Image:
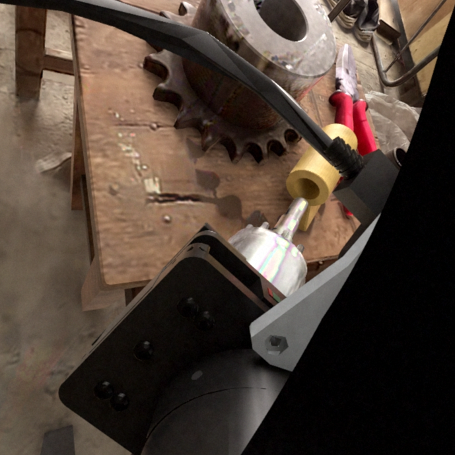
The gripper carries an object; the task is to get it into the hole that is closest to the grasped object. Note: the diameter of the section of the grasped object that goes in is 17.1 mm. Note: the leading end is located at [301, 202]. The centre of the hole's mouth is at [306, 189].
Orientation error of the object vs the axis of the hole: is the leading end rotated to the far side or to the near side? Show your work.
If it were straight, the object would be seen about 48° from end-on
It's seen about 45° from end-on
Its back end leans 48 - 45 = 3° to the near side, so its leading end points to the far side
Answer: Far side
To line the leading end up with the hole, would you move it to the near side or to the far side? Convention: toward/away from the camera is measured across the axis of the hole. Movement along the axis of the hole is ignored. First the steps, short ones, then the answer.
Leading end at [301, 202], hole at [306, 189]
Gap along the axis ≈ 5.7 mm
Pushed straight in, it lands at [304, 197]
Its miss has a component of 8.6 px to the far side
Scale that way ≈ 0.98 px/mm
Offset = 8.6 / 0.98 = 8.8 mm
Answer: Near side
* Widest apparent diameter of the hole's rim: 27 px
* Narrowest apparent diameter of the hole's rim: 19 px
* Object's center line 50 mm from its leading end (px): [272, 250]
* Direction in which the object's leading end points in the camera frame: [0.50, -0.67, 0.55]
